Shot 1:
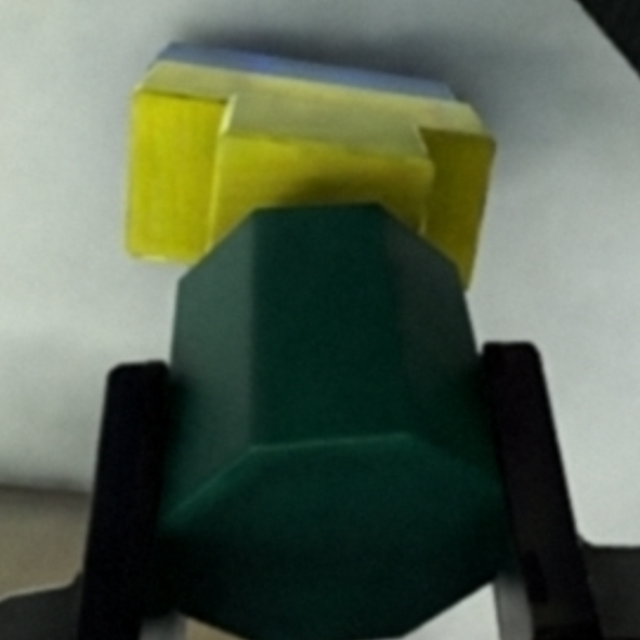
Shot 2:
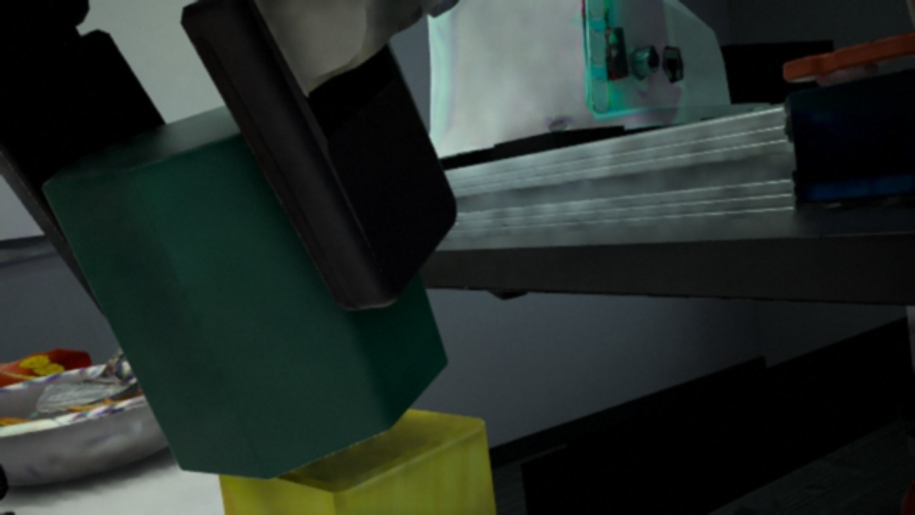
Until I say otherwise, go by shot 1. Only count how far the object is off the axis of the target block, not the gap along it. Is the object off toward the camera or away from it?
away

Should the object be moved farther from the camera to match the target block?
No

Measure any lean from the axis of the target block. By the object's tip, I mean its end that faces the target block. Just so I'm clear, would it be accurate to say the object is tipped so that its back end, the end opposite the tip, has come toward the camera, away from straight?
No

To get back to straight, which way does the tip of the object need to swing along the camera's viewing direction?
Away from the camera

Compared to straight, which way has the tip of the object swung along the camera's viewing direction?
Toward the camera
